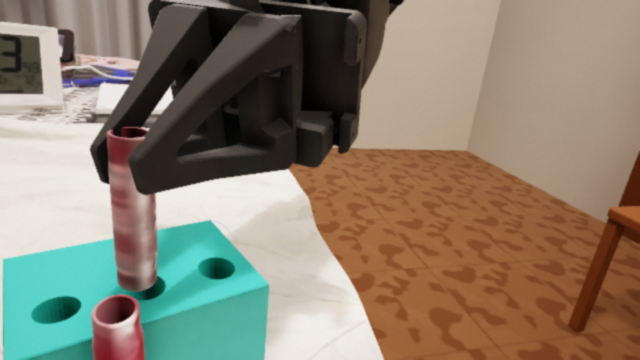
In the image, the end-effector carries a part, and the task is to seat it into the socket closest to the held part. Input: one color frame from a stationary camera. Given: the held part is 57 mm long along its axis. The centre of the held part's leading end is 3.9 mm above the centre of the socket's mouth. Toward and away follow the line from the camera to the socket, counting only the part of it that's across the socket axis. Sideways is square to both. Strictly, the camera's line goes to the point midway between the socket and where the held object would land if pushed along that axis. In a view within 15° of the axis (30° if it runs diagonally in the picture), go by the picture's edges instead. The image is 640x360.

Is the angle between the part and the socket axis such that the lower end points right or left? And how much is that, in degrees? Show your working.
Lower end at (137, 280)
50 mm back along its center line: (130, 152)
If it were straight, that would be at (129, 151)
The difference has a component of 1.7 px right
At about 3.34 px/mm, that's 1.7 / 3.34 = 0.5 mm
Its tail end leans asin(0.5 / 50) = 1° that way, so its lower end points left
So: 1° left

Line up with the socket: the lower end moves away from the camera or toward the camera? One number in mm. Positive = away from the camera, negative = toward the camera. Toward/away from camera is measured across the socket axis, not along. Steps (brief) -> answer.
Lower end at (137, 280), socket at (144, 286)
Gap along the axis ≈ 3.9 mm
Pushed straight in, it lands at (138, 289)
Its miss has a component of 1.6 px toward the camera
Scale that way ≈ 1.53 px/mm
Offset = 1.6 / 1.53 = 1.0 mm
So: 1.0

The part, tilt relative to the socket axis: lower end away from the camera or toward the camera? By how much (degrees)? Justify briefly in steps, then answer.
Lower end at (137, 280)
50 mm back along its center line: (130, 152)
If it were straight, that would be at (129, 151)
The difference has a component of 1.0 px toward the camera
At about 0.92 px/mm, that's 1.0 / 0.92 = 1.1 mm
Its tail end leans asin(1.1 / 50) = 1° that way, so its lower end points away from the camera
So: 1° away
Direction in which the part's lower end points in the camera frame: [-0.12, 0.92, 0.36]
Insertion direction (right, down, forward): [-0.10, 0.93, 0.35]
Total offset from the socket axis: 2.6 mm
